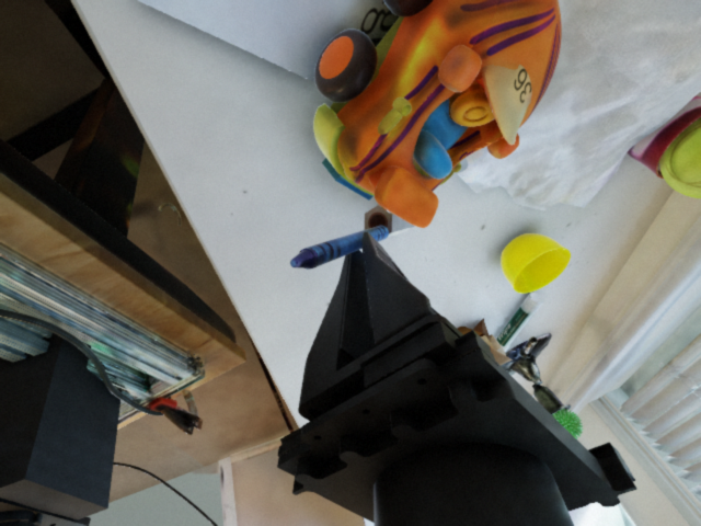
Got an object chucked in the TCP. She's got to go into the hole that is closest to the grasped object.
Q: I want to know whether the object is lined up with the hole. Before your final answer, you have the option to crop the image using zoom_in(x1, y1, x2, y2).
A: zoom_in(330, 170, 440, 280)
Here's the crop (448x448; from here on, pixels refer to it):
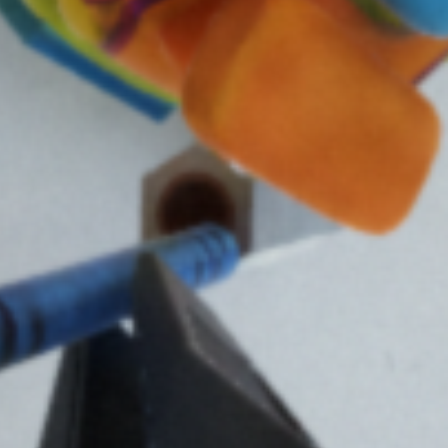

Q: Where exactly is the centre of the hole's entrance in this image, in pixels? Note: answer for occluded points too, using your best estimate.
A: [194, 214]

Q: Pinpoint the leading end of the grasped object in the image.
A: [211, 254]

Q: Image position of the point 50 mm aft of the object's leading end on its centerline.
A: [45, 312]

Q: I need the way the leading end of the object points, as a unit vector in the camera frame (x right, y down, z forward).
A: [0.45, -0.20, 0.87]

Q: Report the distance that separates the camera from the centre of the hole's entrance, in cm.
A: 21.4 cm

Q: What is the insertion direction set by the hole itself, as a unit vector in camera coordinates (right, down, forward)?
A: [0.47, -0.18, 0.86]

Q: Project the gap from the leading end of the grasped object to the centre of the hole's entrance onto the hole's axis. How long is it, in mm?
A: 2 mm

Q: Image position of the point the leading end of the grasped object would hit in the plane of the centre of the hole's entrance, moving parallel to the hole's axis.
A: [216, 252]

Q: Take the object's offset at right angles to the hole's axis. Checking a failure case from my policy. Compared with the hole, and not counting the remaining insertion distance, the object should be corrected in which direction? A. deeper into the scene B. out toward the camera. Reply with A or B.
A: A

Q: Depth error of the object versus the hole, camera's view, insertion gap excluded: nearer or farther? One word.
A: nearer

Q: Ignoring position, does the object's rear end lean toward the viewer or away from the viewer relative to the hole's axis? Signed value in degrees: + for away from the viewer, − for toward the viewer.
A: -1

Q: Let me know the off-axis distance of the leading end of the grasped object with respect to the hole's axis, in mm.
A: 6 mm
